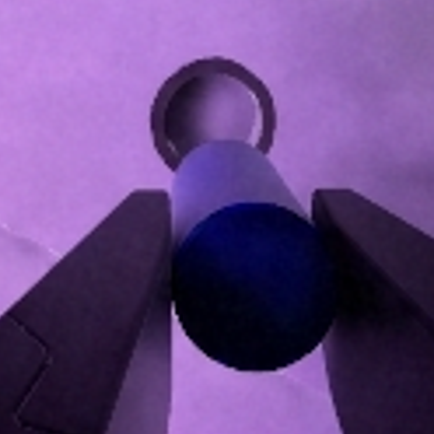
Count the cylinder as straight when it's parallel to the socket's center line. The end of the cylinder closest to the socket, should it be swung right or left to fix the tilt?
It should be swung left.

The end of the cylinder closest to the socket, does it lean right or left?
It leans right.

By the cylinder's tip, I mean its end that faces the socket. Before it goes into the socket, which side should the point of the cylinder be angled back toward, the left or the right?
It should be angled back toward the left.

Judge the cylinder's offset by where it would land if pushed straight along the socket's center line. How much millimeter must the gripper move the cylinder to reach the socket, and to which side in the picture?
1.3 mm to the right

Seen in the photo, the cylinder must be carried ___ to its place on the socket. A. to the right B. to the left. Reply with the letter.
A

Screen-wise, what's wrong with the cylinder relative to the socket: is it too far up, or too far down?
It's too far down on the screen.

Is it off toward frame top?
No

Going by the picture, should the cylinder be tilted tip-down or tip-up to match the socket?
tip-up
